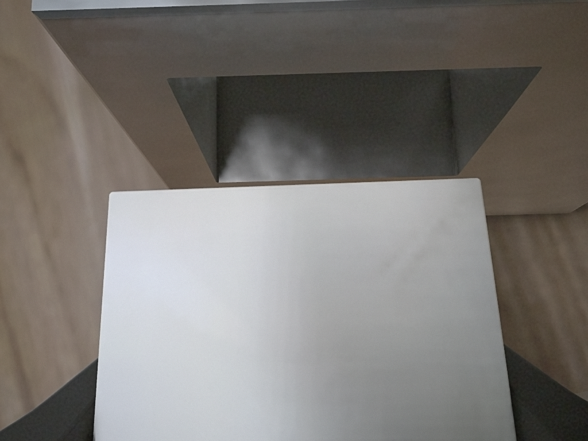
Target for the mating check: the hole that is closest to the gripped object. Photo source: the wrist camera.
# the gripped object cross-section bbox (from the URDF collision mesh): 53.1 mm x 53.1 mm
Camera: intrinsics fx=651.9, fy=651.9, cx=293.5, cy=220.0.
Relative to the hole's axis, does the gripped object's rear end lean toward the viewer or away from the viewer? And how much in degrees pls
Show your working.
If it were straight, the gripped object would be seen about 79° from end-on
It's seen about 72° from end-on
Its rear end leans 79 - 72 = 7° toward the viewer, so its leading end points away from the viewer
=> toward, 7°

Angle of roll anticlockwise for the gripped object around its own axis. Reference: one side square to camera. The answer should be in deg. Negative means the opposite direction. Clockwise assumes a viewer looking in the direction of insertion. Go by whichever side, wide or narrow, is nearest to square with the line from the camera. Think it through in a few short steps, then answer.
Across its leading end, its midline runs from (150, 245) to (444, 234)
Square to the camera, that would run from (150, 245) to (443, 235)
So it's rolled about 0°
=> 0
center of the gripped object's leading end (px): (297, 240)
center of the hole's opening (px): (343, 137)
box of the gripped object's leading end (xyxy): [108, 176, 481, 281]
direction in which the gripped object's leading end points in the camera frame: [-0.03, -0.94, 0.33]
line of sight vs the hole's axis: 70°
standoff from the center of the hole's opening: 19.3 mm
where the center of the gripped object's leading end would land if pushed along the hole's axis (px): (294, 138)
